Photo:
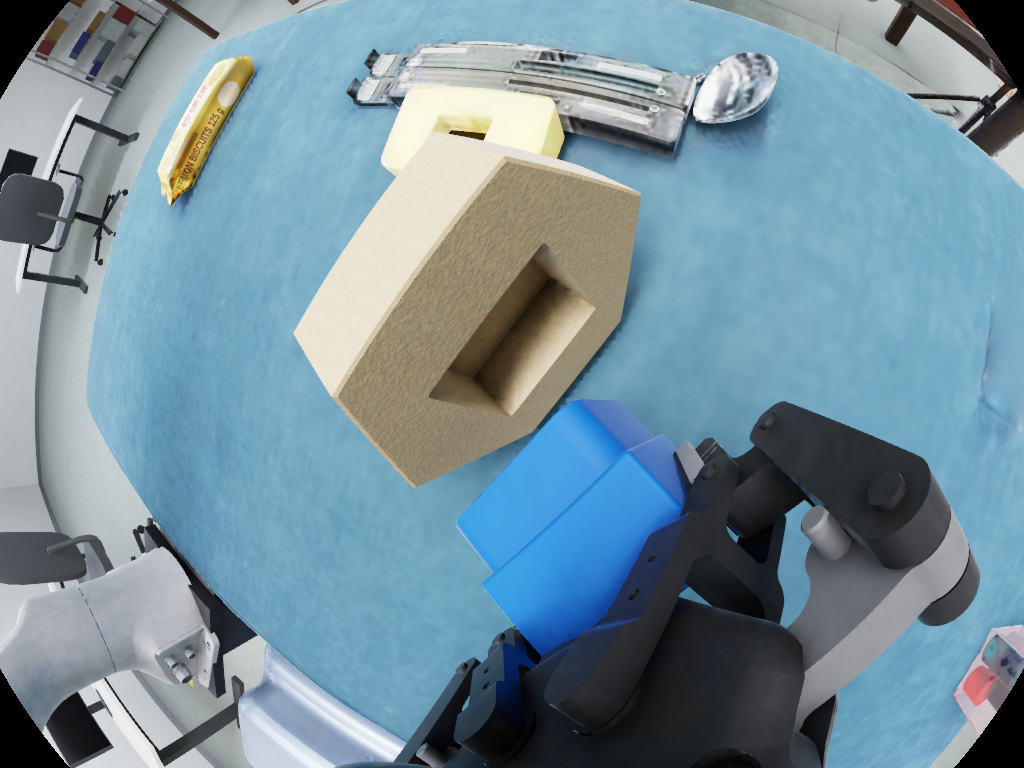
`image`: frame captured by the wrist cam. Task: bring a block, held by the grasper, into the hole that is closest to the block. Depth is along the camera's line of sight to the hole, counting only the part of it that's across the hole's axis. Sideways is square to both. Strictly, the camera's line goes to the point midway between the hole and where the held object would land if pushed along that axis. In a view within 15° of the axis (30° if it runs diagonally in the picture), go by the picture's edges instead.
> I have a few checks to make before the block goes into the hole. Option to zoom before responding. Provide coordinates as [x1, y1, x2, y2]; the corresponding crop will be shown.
[240, 170, 730, 660]
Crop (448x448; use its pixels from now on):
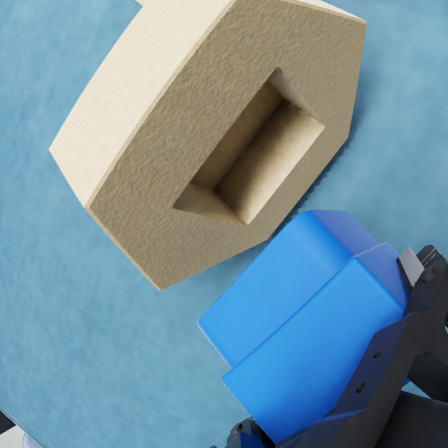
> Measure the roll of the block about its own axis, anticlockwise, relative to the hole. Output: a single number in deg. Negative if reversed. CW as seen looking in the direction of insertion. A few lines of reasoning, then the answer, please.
Across its leading end, its midline runs from (233,312) to (330,209)
Matched to the hole, that would run from (228,313) to (333,210)
So it's rolled about 7° anticlockwise
Answer: 7
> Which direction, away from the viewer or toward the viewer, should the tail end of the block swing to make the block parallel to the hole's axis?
Toward
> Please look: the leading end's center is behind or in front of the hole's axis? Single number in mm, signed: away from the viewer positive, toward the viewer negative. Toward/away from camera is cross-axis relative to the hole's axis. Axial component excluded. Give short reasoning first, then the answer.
Leading end at (278,265), hole at (260,160)
Gap along the axis ≈ 38.8 mm
Pushed straight in, it lands at (215,203)
Its miss has a component of 4.1 px toward the viewer
Scale that way ≈ 1.15 px/mm
Offset = 4.1 / 1.15 = 3.6 mm
Answer: -3.6
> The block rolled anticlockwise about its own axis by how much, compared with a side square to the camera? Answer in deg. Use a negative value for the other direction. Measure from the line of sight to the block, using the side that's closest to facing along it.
23
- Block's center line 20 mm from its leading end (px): (313,304)
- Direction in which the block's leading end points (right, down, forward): [-0.62, -0.68, 0.39]
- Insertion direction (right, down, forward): [-0.66, -0.60, 0.45]
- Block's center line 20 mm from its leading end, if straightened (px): (315,301)
